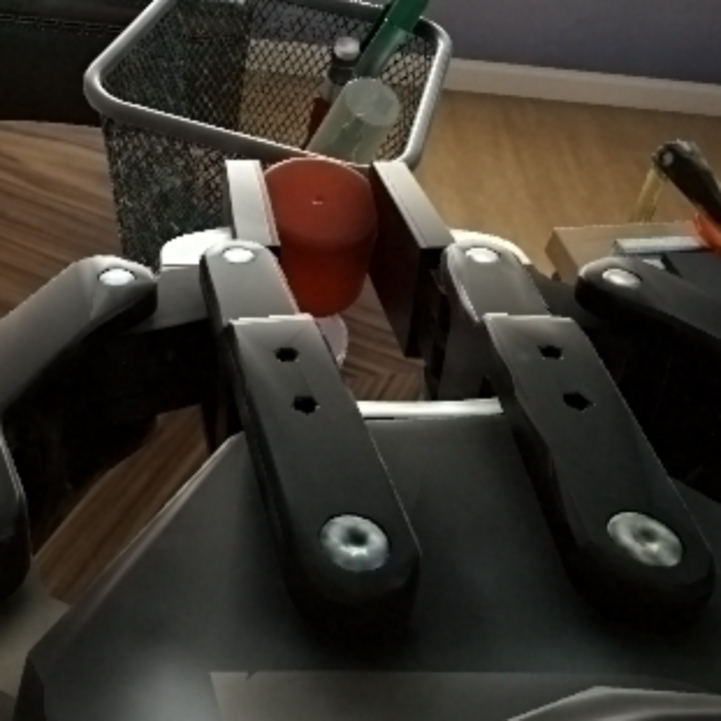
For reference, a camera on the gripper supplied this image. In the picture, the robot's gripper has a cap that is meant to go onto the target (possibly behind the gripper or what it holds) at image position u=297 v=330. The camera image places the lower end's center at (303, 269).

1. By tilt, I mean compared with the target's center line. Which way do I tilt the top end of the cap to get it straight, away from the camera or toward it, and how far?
Away from the camera, 6.1 degrees
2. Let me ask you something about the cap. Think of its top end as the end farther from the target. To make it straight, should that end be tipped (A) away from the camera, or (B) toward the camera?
A
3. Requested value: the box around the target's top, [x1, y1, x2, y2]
[246, 292, 348, 372]
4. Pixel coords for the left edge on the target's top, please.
(247, 317)
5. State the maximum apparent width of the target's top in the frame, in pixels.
104
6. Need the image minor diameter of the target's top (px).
76
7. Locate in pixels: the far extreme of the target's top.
(305, 294)
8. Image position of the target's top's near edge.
(288, 370)
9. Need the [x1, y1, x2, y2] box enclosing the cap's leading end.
[241, 223, 364, 319]
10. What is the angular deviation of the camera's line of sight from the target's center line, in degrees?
42.1
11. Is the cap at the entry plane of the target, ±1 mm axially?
No
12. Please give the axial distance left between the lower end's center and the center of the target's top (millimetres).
19.2
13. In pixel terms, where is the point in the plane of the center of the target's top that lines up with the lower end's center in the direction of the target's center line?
(289, 328)
